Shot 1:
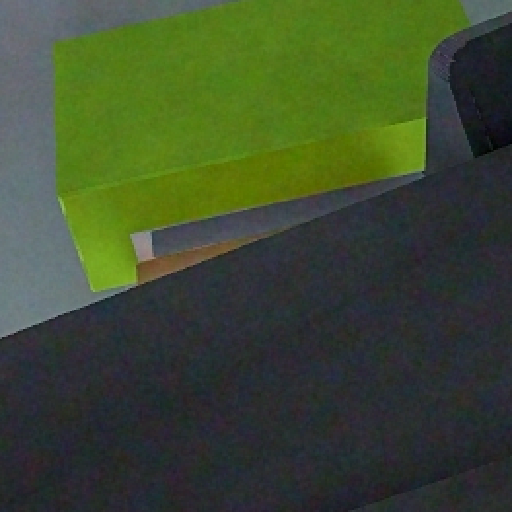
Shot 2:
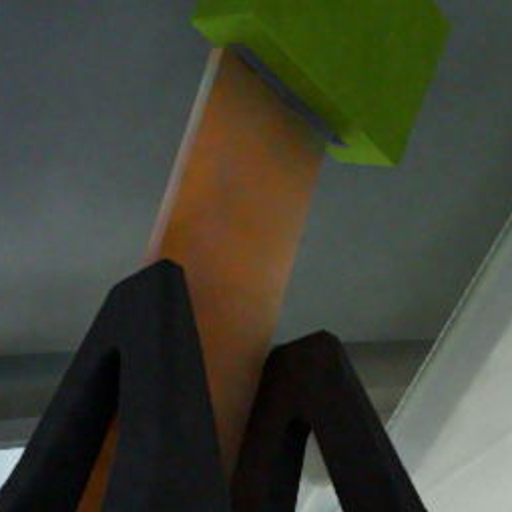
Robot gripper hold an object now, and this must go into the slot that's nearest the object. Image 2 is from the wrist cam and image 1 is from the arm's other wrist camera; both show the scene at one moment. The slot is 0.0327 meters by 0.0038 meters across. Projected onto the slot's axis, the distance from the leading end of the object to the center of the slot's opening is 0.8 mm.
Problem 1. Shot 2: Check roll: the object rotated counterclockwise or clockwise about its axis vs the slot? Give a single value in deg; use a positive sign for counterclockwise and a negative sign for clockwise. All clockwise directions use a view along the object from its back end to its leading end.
3
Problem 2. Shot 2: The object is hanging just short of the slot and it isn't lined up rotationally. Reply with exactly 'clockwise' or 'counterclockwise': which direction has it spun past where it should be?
counterclockwise
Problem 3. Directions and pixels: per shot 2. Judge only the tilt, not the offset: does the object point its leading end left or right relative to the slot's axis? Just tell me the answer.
left
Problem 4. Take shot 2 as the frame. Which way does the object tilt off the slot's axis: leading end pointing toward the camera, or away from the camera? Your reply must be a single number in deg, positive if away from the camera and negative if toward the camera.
6
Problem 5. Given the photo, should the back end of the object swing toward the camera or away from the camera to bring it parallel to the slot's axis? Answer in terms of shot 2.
away
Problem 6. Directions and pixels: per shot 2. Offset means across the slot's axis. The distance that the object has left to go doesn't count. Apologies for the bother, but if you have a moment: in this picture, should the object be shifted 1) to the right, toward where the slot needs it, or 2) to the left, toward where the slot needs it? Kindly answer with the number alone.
1
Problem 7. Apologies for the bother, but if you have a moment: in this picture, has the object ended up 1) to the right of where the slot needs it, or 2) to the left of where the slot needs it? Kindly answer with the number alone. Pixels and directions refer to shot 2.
2
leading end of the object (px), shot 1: (273, 240)
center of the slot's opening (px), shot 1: (289, 214)
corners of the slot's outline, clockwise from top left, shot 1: (145, 232), (428, 170), (431, 196), (153, 257)
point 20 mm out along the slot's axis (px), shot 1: (314, 331)
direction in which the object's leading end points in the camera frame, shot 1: [-0.09, -0.60, 0.79]
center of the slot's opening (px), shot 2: (293, 100)
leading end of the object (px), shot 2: (274, 97)
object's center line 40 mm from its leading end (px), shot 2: (212, 298)
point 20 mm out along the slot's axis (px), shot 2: (253, 197)
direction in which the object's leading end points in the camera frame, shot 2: [0.28, -0.93, 0.24]
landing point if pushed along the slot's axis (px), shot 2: (275, 93)
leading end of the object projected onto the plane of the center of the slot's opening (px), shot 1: (272, 235)
